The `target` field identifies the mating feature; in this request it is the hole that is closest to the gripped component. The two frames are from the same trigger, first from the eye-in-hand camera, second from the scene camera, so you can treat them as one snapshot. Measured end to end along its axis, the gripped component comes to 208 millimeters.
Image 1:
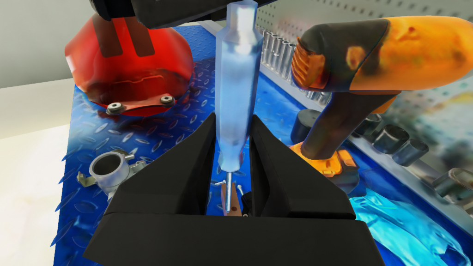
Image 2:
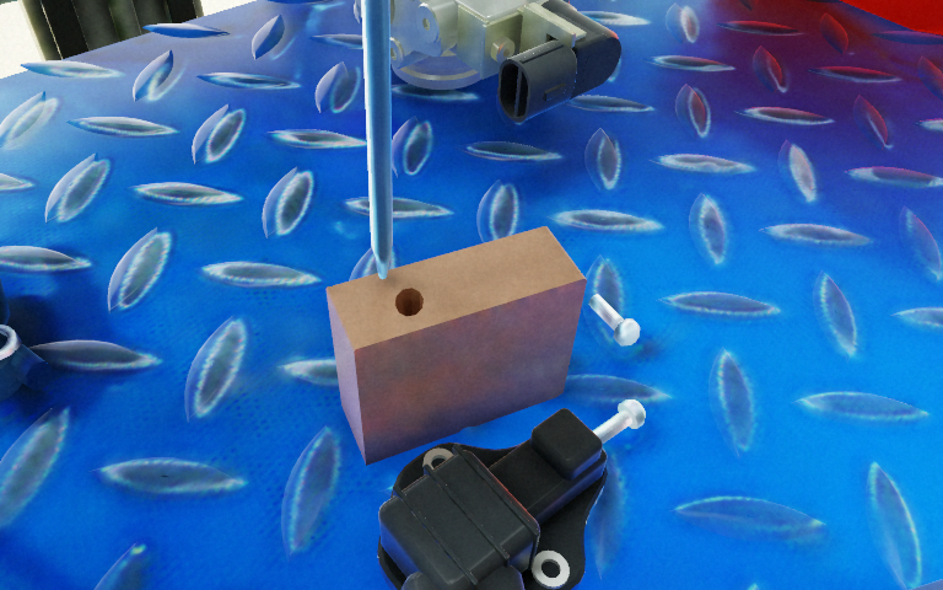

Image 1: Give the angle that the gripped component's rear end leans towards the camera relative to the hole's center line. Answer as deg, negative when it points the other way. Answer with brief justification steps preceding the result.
If it were straight, the gripped component would be seen about 22° from end-on
It's seen about 22° from end-on
Its rear end leans 22 - 22 = 0°
So: 0
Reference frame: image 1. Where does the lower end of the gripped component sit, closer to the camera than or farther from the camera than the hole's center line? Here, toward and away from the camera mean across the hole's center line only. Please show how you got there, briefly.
Image 1: leading end at (227, 212), hole at (234, 208)
Image 2: leading end at (383, 275), hole at (409, 301)
Let g be the gap along the axis, d the offset away from image 1's camera, and s the offset to the right in image 1
s ≈ -7.4 mm
In image 1 it looks -4.7 mm out along the axis: 0.39 g + 0.92 d + 0.04 s = -4.7
In image 2 it looks 5.5 mm out along the axis: 0.68 g + 0.02 d - 0.74 s = 5.5
Solving: g = 0.2 mm, d = -4.9 mm
So: closer
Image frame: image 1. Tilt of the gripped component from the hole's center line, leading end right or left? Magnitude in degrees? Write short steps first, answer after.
Leading end at (227, 212)
50 mm back along its center line: (229, 191)
If it were straight, that would be at (229, 191)
The difference has a component of 0.3 px left
At about 1.0 px/mm, that's 0.3 / 1.0 = 0.3 mm
Its rear end leans asin(0.3 / 50) = 0° that way
So: 0°
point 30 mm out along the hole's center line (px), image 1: (235, 197)
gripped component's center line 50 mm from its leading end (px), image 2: (369, 46)
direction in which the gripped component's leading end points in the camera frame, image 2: [-0.04, 0.69, 0.73]
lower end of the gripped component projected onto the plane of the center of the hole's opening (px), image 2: (383, 275)
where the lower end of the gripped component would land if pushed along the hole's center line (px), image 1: (227, 212)
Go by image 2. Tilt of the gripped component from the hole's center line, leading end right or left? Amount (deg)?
0°
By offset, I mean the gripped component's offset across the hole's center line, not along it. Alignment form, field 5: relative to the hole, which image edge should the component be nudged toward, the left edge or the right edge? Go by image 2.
Right edge
